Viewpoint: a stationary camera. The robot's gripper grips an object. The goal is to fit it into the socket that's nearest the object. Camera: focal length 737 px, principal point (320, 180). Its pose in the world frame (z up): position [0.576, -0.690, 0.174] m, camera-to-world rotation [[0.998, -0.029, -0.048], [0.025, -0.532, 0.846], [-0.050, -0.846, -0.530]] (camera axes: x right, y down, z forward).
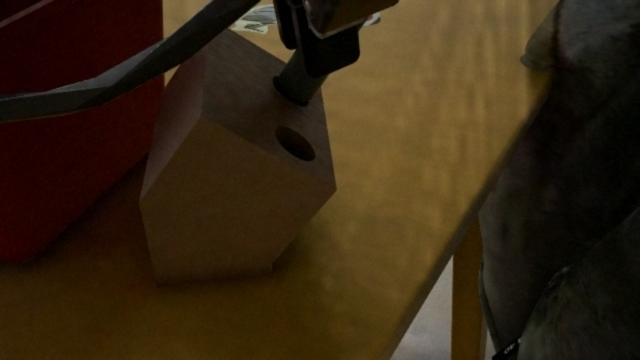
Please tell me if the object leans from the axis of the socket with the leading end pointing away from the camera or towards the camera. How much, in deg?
4 degrees away
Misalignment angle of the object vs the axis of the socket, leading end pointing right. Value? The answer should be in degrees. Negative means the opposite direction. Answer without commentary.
4
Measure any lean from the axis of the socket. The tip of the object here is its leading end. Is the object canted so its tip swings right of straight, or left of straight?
Right
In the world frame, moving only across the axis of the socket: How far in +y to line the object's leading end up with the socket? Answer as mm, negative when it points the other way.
-1.3
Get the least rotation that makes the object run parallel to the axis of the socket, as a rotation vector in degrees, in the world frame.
[-2, 4, 2]
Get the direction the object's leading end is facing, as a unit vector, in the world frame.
[-0.56, 0.05, -0.83]
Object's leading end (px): (294, 89)
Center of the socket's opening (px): (290, 91)
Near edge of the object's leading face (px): (288, 96)
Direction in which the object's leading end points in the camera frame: [-0.52, 0.69, 0.51]
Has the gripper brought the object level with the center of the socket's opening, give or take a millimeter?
Yes
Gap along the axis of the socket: 0.9 mm
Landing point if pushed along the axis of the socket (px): (293, 91)
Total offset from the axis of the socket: 1.6 mm
